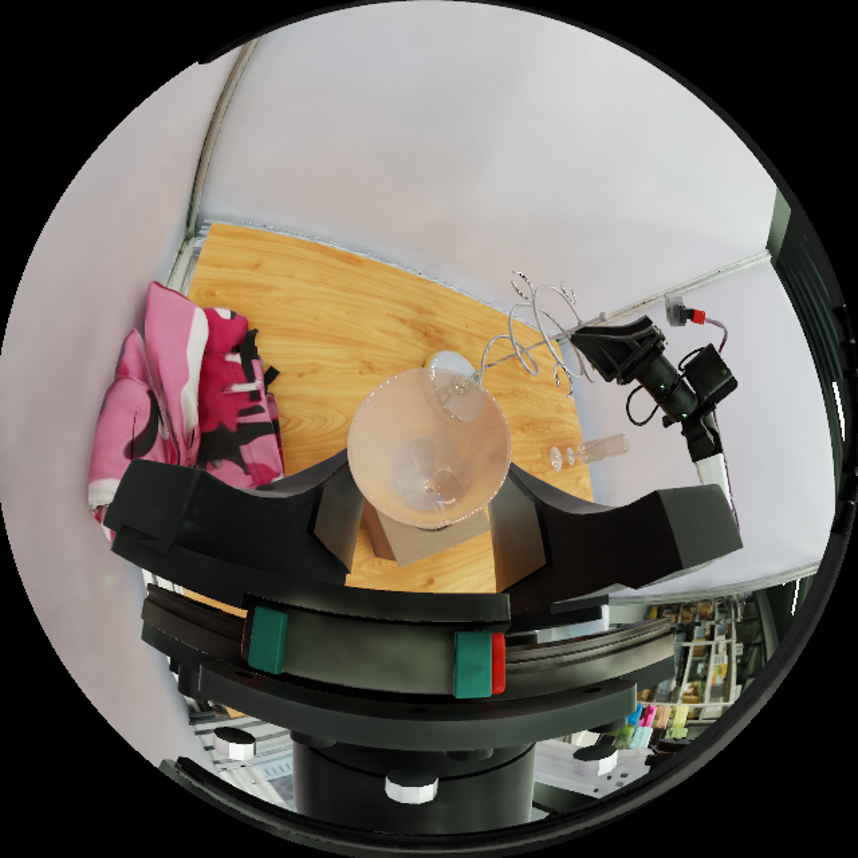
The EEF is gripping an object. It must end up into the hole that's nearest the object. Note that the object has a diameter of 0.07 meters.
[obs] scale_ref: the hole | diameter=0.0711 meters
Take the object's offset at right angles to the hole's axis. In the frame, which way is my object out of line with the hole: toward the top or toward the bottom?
top
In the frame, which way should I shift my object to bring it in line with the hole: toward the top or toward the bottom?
bottom
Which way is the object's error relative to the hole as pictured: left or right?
Left
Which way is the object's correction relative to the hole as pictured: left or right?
Right
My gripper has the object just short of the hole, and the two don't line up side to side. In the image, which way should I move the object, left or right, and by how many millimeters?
Right, 2.2 mm
